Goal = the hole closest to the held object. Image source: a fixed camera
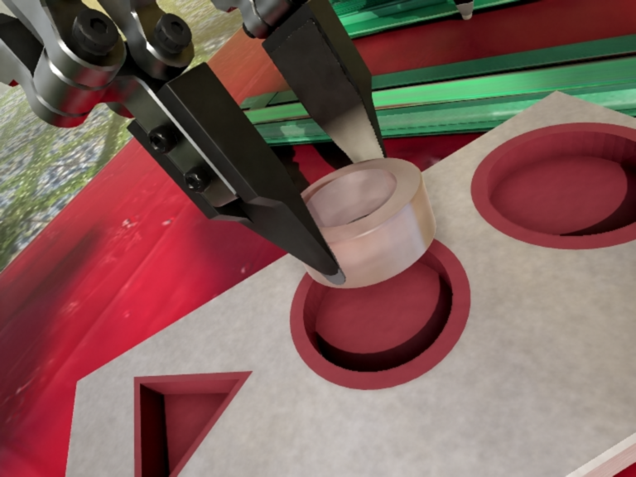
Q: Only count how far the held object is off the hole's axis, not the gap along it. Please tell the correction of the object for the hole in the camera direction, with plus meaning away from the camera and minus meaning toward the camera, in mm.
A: -17 mm

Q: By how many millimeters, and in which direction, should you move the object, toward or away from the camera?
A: 17 mm toward the camera

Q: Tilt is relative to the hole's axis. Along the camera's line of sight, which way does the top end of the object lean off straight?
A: Away from the camera
